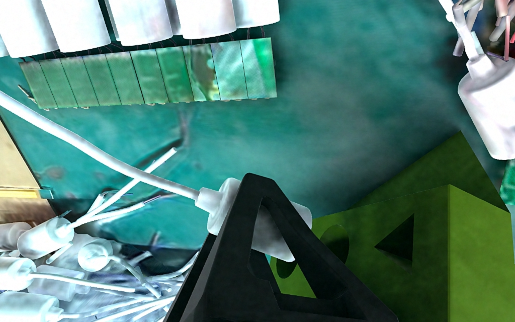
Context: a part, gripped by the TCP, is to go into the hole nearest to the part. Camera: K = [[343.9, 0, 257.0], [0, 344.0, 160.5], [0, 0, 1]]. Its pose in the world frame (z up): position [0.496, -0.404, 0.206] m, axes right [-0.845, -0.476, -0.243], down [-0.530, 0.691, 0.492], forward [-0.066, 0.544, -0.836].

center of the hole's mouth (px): (331, 251)
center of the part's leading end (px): (296, 234)
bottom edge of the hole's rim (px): (323, 278)
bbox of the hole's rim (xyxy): [315, 224, 349, 279]
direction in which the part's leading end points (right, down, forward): [0.89, 0.39, 0.25]
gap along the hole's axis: 22.9 mm
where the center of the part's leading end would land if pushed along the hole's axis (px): (336, 247)
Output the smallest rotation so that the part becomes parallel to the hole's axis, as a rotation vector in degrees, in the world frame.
[0, -4, -1]
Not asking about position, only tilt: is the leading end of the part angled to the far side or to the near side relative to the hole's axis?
near side
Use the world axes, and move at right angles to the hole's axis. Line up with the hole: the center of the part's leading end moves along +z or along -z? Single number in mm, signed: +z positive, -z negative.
-0.6
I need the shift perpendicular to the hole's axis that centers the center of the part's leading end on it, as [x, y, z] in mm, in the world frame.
[0.2, 3.9, -0.6]
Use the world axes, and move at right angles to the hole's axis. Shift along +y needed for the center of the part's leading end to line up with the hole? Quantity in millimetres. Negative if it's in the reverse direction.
3.9
